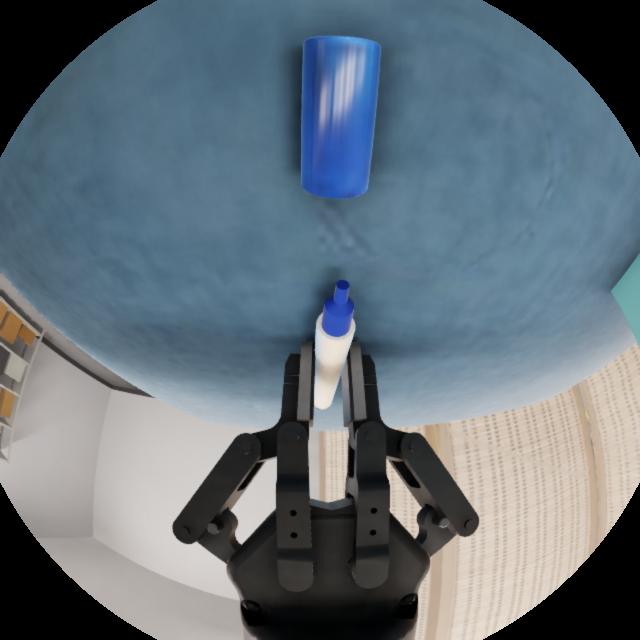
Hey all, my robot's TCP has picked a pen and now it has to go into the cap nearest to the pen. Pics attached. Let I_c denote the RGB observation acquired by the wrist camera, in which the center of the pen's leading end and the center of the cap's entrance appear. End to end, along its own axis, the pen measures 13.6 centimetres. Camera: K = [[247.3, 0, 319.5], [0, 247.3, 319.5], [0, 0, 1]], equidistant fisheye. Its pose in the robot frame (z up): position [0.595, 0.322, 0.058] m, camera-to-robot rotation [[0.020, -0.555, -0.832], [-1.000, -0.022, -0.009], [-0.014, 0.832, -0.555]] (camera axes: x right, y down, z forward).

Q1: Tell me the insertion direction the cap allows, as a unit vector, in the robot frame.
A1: [1.00, 0.00, 0.00]

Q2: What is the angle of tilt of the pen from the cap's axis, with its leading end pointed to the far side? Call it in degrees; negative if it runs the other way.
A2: 0

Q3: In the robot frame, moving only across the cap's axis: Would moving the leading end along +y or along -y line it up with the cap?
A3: +y

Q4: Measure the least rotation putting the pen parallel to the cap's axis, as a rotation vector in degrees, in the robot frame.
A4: [0, 0, 1]

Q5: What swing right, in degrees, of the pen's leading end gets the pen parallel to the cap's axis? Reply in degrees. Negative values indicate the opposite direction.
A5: -1

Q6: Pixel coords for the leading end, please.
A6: (342, 284)

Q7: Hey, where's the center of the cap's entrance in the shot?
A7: (334, 183)

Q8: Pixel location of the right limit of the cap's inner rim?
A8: (365, 187)

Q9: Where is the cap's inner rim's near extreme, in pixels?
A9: (332, 197)

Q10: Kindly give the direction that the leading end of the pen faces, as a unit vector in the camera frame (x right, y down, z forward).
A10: [0.04, -0.55, -0.83]

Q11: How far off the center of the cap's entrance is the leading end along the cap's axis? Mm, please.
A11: 32 mm

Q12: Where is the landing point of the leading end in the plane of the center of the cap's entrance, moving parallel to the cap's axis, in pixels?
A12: (355, 186)

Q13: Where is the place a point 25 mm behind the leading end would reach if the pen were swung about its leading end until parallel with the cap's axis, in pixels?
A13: (336, 328)

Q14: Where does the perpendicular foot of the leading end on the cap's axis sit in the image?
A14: (328, 282)
